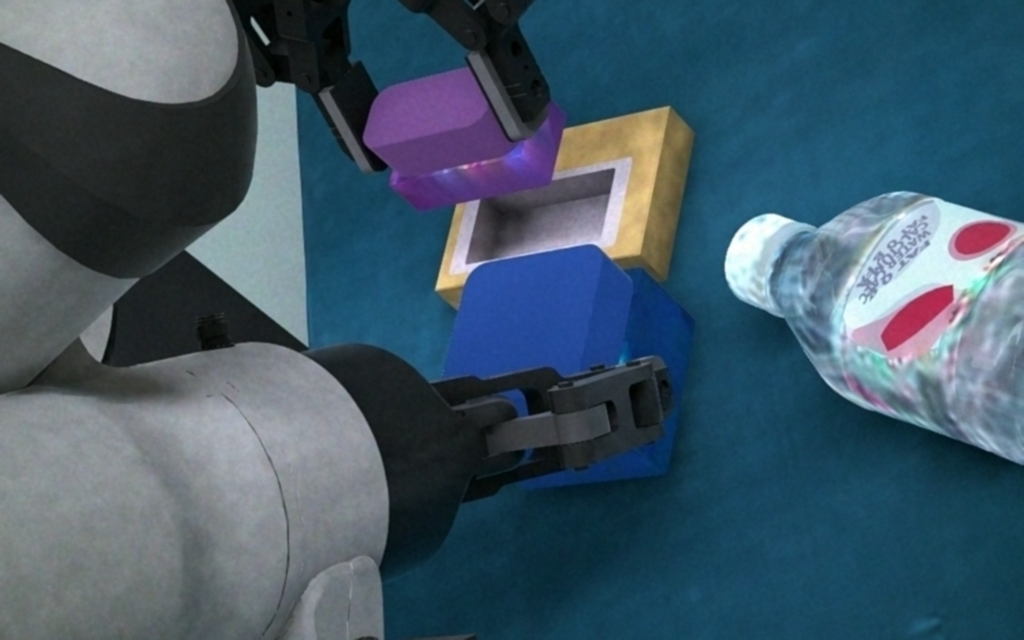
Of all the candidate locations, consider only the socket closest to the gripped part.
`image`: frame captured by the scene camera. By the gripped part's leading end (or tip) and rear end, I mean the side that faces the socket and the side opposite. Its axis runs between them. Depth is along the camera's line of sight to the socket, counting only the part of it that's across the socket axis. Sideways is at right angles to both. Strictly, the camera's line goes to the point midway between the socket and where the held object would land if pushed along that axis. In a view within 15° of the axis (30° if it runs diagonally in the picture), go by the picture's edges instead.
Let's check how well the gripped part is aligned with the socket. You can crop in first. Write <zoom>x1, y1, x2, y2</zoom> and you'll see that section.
<zoom>370, 70, 730, 430</zoom>
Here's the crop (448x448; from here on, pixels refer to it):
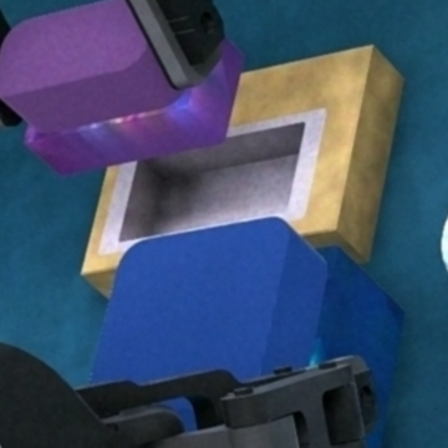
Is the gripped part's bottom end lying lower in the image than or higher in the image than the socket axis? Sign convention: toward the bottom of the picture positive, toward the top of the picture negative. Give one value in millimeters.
-2
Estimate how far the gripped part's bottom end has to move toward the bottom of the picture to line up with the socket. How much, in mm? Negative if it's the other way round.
2
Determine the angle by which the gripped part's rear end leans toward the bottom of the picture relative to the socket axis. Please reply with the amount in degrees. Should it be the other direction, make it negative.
1
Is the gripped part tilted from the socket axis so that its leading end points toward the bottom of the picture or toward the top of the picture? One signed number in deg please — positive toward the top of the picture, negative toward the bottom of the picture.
1
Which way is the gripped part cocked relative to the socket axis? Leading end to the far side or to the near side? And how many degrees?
Near side, 1°
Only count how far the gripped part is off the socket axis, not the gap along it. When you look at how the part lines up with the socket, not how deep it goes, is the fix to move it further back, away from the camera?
No
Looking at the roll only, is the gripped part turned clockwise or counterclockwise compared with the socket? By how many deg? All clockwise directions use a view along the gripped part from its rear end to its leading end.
Clockwise, 1°
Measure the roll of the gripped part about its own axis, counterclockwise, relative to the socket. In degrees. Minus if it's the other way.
-1
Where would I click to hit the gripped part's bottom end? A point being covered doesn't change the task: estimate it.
(151, 116)
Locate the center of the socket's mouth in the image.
(210, 182)
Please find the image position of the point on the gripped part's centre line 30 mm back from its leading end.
(91, 61)
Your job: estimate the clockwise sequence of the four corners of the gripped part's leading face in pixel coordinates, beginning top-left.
(82, 90), (245, 53), (224, 143), (59, 176)
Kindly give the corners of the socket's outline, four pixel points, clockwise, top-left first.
(138, 155), (306, 121), (287, 211), (117, 242)
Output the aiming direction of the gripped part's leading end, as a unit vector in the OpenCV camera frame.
[0.57, 0.49, 0.66]
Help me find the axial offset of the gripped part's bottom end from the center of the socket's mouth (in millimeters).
33 mm
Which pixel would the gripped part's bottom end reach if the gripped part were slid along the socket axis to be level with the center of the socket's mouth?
(212, 174)
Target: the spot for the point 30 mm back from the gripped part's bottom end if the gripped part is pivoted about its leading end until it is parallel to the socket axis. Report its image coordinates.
(93, 60)
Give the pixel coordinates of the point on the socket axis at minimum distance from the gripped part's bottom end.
(149, 124)
